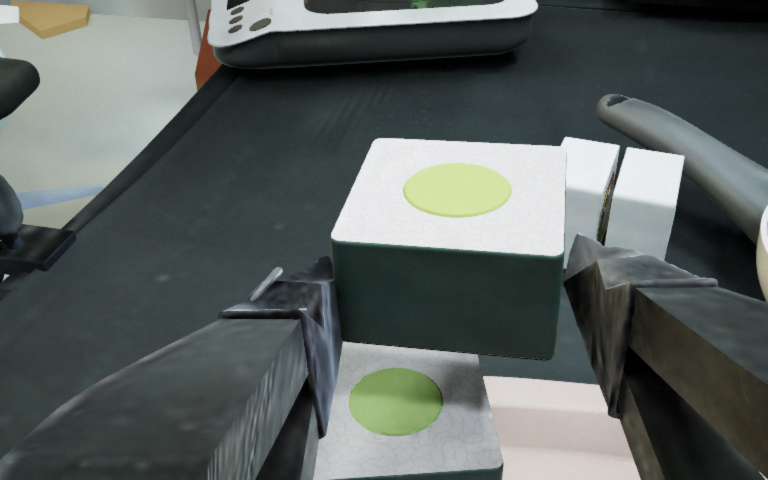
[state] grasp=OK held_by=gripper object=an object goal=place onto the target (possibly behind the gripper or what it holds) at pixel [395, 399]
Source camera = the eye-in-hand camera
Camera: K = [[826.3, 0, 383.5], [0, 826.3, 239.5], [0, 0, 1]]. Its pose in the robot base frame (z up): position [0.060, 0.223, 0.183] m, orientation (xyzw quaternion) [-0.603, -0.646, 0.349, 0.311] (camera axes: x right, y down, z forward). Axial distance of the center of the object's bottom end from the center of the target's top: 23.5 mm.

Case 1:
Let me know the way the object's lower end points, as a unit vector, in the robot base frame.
[0.02, 0.03, -1.00]
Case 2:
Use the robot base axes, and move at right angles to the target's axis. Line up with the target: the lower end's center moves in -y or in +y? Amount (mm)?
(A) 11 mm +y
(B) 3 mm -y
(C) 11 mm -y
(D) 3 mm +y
C
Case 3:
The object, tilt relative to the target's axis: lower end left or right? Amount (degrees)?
1 degree right
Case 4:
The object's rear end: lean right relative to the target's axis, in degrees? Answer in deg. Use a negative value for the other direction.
-1
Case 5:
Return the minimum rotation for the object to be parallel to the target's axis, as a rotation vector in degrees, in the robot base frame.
[-1, 1, 0]
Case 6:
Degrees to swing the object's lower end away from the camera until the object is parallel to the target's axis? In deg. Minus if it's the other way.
1
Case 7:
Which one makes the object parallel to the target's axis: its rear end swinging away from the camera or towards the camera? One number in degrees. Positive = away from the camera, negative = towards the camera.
-1
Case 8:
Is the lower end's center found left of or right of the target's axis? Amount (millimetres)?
11 mm right
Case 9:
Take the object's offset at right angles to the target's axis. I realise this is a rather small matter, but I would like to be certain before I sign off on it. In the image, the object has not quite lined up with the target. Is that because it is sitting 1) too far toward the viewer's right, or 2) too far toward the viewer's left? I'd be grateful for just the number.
1
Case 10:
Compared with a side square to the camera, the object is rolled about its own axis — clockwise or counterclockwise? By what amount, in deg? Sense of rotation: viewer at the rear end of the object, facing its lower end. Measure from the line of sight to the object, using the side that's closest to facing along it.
7 degrees clockwise
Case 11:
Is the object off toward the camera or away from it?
away
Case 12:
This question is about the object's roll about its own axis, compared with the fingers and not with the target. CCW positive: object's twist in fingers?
-11°
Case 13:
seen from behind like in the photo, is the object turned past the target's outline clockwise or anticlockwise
clockwise
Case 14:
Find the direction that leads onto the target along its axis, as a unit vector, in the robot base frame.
[0.00, 0.00, -1.00]
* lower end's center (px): (456, 288)
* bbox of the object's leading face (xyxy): [337, 228, 558, 364]
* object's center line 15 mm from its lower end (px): (456, 219)
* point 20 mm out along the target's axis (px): (394, 320)
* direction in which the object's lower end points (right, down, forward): [0.04, 0.84, 0.54]
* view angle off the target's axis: 45 degrees
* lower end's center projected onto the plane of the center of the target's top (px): (452, 380)
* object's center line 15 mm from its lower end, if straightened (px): (459, 220)
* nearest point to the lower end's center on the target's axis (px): (394, 305)
